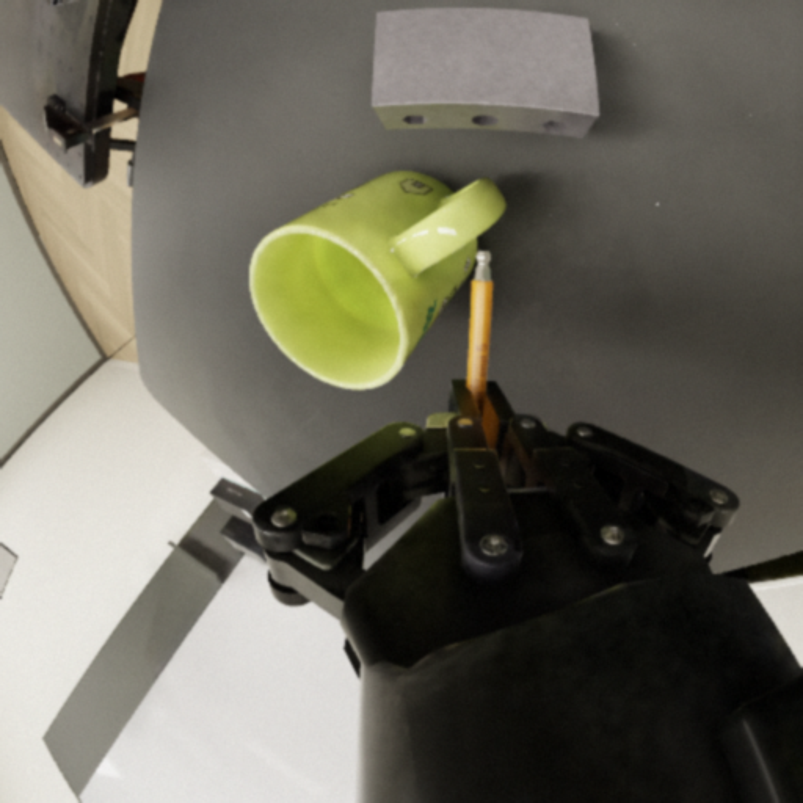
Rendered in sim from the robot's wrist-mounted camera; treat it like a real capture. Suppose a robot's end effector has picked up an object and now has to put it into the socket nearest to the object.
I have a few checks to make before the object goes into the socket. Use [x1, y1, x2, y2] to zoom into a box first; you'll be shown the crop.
[320, 80, 590, 350]
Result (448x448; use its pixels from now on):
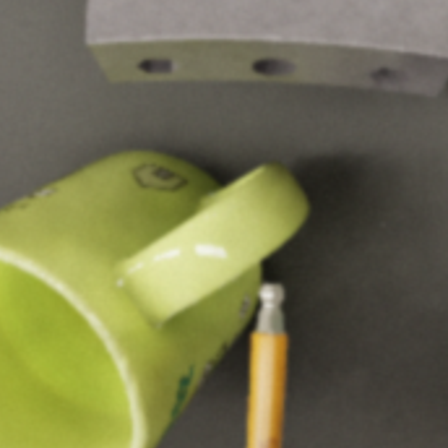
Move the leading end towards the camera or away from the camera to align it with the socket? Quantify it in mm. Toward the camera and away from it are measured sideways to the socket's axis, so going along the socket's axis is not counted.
towards, 1.5 mm
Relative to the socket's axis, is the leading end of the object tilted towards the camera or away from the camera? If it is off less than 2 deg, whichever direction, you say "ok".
towards
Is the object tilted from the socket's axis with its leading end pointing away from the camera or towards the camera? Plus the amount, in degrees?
towards, 6 deg
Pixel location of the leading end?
[271, 283]
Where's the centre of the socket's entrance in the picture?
[274, 67]
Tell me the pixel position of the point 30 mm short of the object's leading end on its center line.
[266, 416]
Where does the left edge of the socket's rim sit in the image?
[251, 66]
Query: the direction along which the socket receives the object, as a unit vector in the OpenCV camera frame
[0.02, -0.96, -0.27]
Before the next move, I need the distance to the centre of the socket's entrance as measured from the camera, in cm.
16.4 cm
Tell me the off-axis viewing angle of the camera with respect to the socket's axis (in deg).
66 deg
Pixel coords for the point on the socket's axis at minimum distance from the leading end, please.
[272, 283]
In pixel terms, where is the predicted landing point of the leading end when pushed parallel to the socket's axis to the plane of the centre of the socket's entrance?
[274, 69]
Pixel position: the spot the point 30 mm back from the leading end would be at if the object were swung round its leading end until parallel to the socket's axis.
[265, 418]
